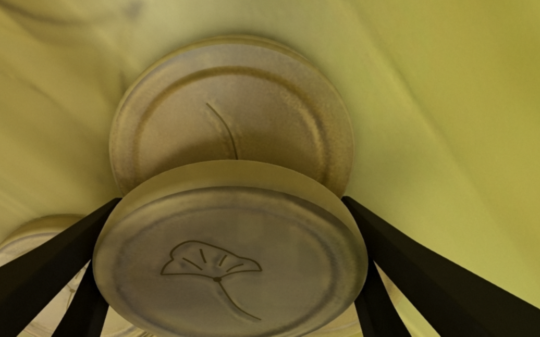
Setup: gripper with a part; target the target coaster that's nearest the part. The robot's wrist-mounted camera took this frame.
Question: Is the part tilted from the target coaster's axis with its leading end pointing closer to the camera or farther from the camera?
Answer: Closer
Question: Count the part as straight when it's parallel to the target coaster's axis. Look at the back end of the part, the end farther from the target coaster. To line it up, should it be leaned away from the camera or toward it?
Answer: Toward it
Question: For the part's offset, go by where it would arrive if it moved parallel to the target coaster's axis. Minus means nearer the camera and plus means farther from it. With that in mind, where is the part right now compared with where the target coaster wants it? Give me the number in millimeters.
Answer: +26.3 mm
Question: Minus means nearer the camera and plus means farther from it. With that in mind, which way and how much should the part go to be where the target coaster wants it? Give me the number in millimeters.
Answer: -26.3 mm
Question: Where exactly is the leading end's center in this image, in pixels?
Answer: (232, 258)
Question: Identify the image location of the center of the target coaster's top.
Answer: (233, 167)
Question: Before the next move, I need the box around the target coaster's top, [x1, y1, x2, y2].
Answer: [109, 39, 356, 257]
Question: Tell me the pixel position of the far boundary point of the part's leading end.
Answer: (230, 322)
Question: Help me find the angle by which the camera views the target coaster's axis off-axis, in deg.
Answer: 31
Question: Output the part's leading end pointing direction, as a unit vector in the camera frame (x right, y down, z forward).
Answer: [-0.01, -0.50, 0.86]
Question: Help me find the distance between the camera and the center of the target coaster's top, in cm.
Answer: 9.3 cm
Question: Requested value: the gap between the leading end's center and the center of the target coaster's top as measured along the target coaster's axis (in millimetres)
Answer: 12.2
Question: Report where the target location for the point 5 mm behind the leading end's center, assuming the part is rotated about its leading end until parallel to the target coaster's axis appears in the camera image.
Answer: (231, 271)
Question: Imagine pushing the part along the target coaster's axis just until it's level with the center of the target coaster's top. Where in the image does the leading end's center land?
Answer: (232, 230)
